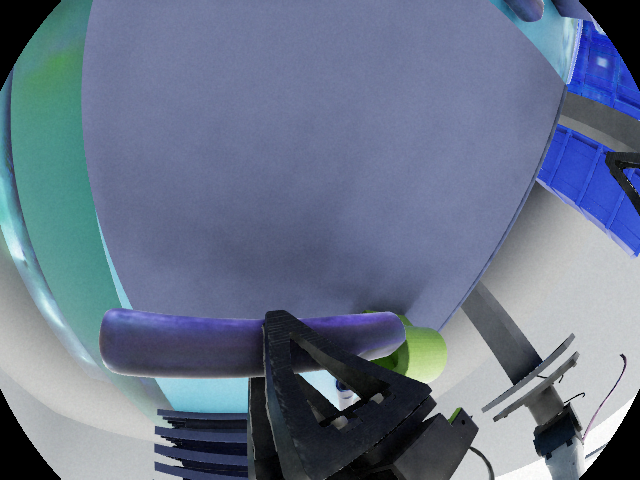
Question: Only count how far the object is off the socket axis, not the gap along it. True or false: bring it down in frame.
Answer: True

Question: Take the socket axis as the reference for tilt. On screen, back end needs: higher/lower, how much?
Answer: Higher, 10°

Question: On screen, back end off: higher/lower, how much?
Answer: Lower, 10°

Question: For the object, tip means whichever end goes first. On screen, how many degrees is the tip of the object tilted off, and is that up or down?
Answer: 10°, up

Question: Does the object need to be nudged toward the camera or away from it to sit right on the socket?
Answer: Away from it

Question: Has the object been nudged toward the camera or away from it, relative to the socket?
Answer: Toward it

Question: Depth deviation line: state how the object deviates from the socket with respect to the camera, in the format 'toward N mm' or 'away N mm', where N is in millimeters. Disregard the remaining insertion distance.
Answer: toward 11 mm
